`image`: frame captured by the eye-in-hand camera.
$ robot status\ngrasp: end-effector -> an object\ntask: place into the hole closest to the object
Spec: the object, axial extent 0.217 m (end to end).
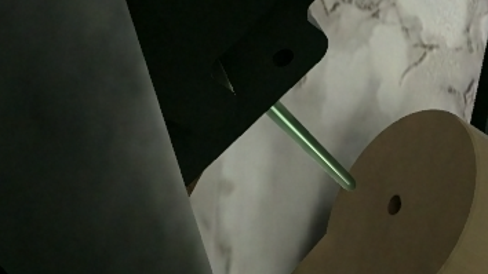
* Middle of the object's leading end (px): (354, 188)
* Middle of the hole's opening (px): (394, 205)
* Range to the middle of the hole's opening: 16.6 cm
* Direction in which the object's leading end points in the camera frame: [0.71, 0.68, 0.18]
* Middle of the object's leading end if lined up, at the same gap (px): (340, 174)
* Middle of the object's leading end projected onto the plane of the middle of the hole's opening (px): (410, 219)
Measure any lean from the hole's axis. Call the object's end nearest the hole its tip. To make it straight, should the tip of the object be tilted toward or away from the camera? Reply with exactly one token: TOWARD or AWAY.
AWAY
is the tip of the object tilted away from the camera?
no
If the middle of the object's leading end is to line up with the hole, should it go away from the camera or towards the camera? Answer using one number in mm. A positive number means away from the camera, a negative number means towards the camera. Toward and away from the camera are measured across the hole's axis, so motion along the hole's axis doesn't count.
7.2
